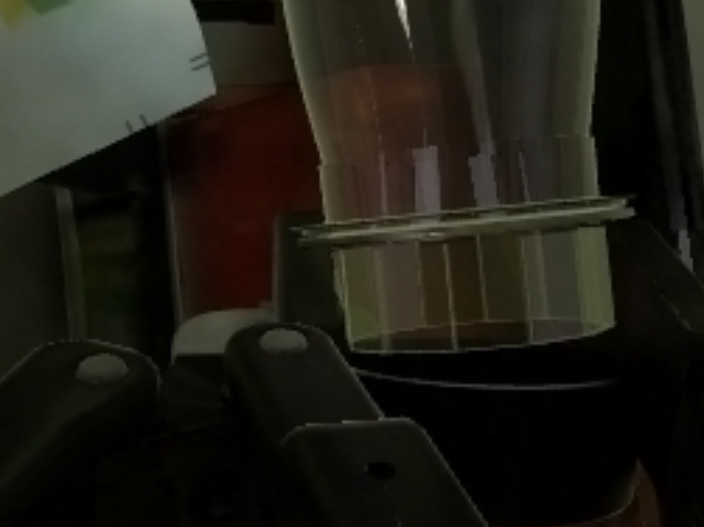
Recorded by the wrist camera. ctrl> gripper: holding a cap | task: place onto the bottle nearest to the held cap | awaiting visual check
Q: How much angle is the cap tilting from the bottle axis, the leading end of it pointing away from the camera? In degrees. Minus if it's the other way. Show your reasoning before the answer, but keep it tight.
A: Leading end at (475, 358)
10 mm back along its center line: (473, 437)
If it were straight, that would be at (483, 437)
The difference has a component of 0.5 px away from the camera
At about 1.48 px/mm, that's 0.5 / 1.48 = 0.3 mm
Its tail end leans asin(0.3 / 10) = 2° that way, so its leading end points towards the camera
=> -2
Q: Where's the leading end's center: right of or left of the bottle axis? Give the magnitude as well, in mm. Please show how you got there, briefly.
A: Leading end at (475, 358), bottle at (471, 334)
Gap along the axis ≈ 3.0 mm
Pushed straight on, it lands at (473, 335)
Its miss has a component of 1.5 px right
Scale that way ≈ 7.97 px/mm
Offset = 1.5 / 7.97 = 0.2 mm
=> right, 0.2 mm
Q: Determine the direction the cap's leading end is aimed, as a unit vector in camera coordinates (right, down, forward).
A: [0.03, -1.00, -0.01]
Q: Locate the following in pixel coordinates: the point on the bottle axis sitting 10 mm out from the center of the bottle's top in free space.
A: (479, 413)
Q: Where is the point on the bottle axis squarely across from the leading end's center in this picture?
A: (474, 358)
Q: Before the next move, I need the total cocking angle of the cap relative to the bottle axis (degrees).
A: 7 degrees
